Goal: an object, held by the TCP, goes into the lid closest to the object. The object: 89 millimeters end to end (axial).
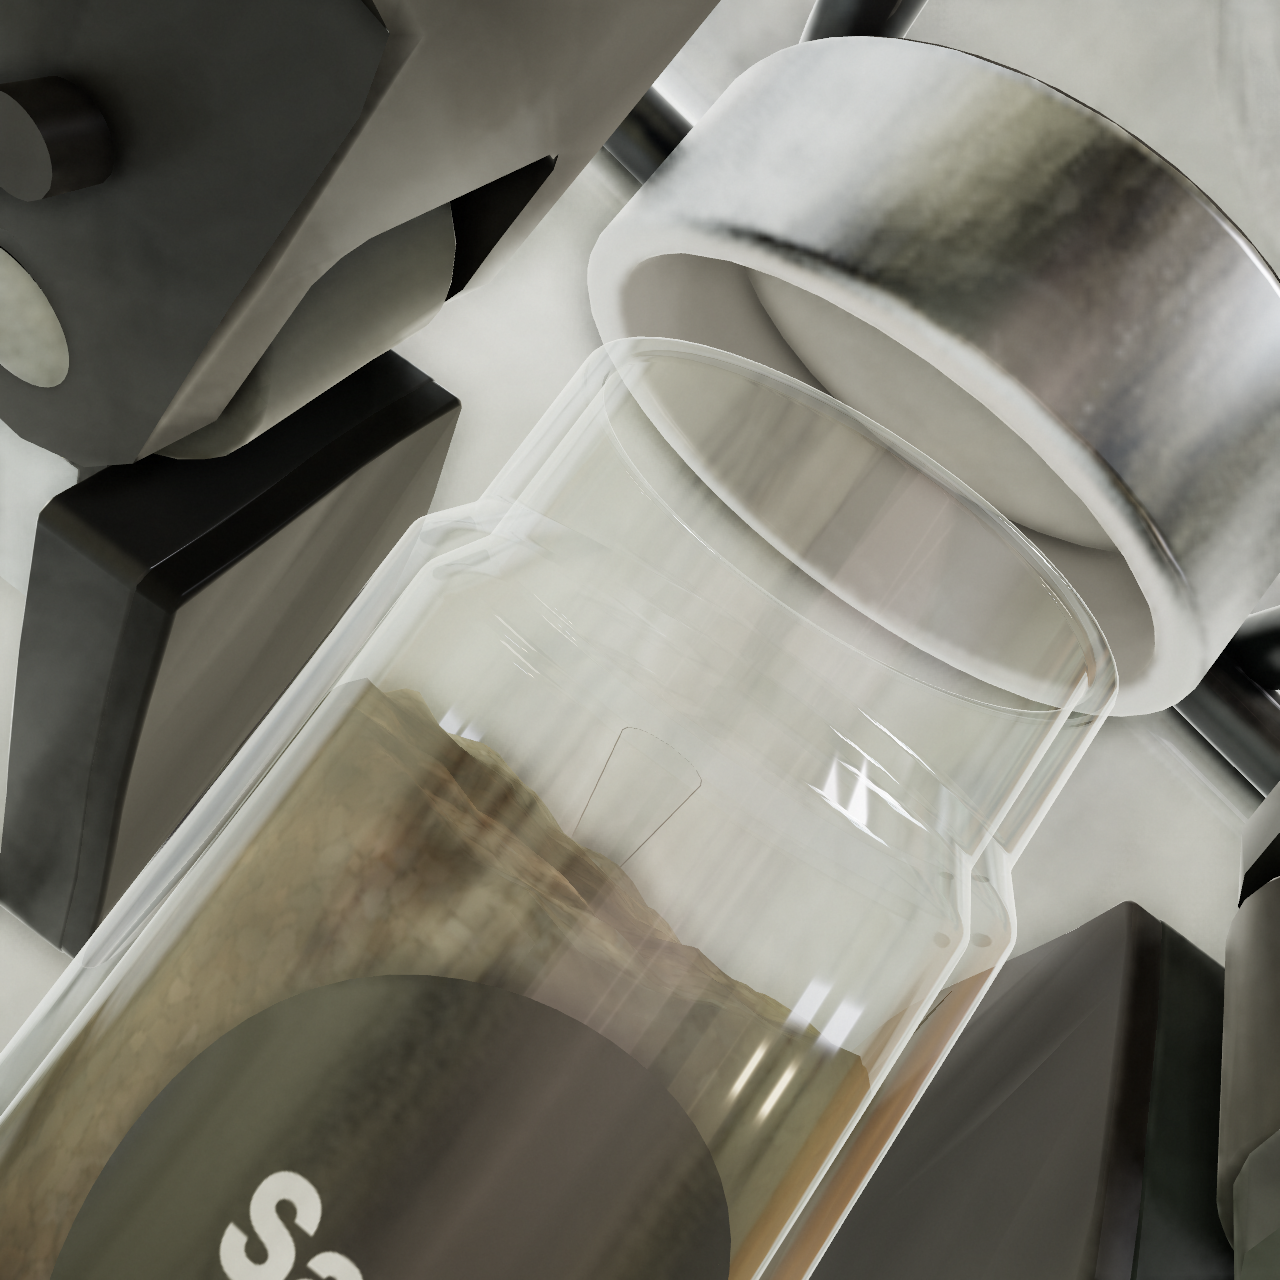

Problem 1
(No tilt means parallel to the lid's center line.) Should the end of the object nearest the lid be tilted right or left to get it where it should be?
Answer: right
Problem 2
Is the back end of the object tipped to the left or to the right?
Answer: right
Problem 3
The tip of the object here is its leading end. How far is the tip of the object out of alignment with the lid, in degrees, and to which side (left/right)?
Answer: 4 degrees, left
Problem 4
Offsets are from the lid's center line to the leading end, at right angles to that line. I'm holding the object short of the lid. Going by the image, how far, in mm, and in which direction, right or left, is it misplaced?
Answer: 1 mm, right
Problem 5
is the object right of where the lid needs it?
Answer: yes
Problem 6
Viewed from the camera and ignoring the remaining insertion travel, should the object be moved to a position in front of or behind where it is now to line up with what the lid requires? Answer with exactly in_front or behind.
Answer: in_front
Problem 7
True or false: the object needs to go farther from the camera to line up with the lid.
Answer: False
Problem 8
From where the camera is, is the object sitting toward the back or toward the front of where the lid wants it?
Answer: back
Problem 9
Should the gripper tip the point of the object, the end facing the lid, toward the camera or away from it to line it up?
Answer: Toward the camera
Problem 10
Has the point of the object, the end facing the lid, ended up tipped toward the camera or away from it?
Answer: Away from it
